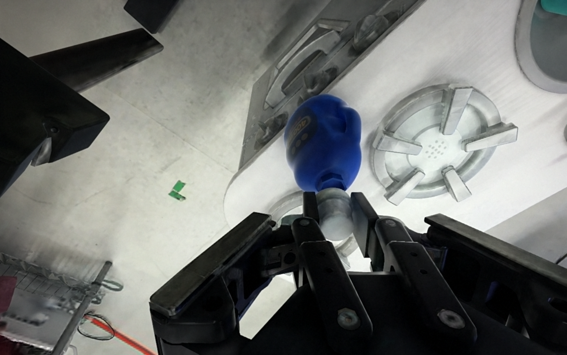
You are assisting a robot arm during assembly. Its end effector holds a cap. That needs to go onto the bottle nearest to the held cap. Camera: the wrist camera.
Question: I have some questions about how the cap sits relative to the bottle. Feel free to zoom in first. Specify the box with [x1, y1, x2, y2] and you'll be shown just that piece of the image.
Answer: [260, 120, 390, 250]
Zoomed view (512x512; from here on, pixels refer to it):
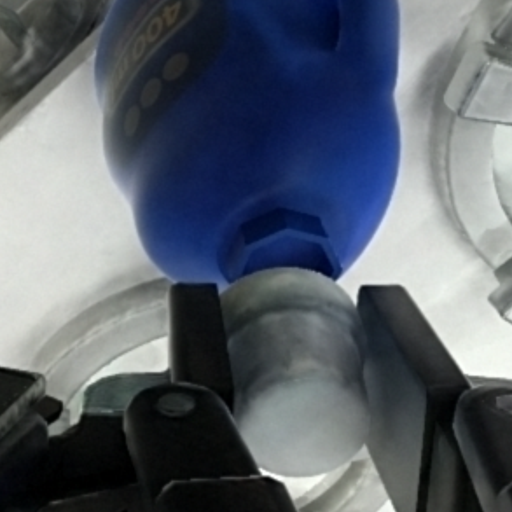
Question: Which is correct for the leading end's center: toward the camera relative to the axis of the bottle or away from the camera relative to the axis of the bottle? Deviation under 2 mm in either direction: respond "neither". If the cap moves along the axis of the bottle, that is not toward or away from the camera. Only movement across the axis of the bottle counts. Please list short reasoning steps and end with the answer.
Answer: Leading end at (280, 332), bottle at (286, 275)
Gap along the axis ≈ 21.4 mm
Pushed straight on, it lands at (258, 252)
Its miss has a component of 29.3 px toward the camera
Scale that way ≈ 4.55 px/mm
Offset = 29.3 / 4.55 = 6.4 mm
Answer: Toward
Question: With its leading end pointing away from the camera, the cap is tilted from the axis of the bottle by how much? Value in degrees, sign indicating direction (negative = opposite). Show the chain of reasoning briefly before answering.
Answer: If it were straight, the cap would be seen about 41° from end-on
It's seen about 35° from end-on
Its back end leans 41 - 35 = 6° toward the camera, so its leading end points away from the camera
Answer: 6
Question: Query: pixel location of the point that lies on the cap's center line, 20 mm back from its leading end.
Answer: (300, 412)
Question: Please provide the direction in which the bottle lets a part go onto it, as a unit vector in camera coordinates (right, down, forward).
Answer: [-0.04, -0.56, 0.82]
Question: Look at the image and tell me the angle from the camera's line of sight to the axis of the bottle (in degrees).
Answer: 39 degrees
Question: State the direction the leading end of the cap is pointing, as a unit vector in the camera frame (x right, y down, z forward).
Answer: [0.01, -0.48, 0.88]
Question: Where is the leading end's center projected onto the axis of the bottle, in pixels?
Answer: (310, 355)
